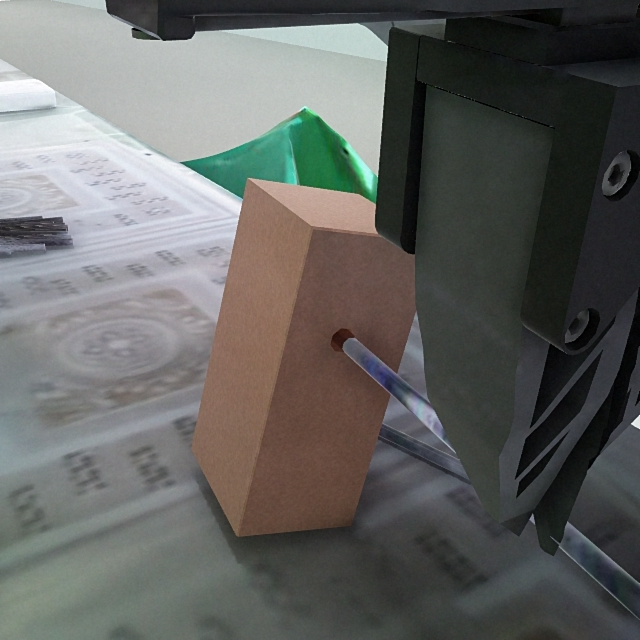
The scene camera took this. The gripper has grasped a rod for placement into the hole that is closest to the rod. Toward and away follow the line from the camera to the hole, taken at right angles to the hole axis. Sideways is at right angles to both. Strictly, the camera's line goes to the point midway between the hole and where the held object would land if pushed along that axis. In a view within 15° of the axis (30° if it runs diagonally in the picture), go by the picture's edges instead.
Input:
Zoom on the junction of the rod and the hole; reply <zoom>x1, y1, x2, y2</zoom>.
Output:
<zoom>300, 300, 420, 420</zoom>
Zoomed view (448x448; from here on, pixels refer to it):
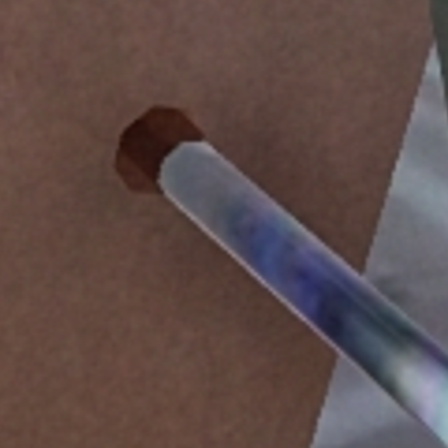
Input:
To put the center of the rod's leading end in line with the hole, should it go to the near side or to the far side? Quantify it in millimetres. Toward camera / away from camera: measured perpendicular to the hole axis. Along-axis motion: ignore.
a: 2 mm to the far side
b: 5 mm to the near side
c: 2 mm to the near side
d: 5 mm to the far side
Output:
c
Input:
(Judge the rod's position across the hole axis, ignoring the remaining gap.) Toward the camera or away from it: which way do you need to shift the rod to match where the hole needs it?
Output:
Toward
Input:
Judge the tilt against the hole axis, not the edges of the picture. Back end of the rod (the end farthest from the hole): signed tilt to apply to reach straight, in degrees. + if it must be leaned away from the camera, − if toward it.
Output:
-5°
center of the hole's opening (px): [159, 149]
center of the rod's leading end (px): [186, 169]
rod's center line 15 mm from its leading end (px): [303, 273]
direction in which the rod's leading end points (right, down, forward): [-0.50, -0.44, 0.75]
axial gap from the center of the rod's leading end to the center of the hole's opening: 2 mm
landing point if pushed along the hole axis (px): [176, 159]
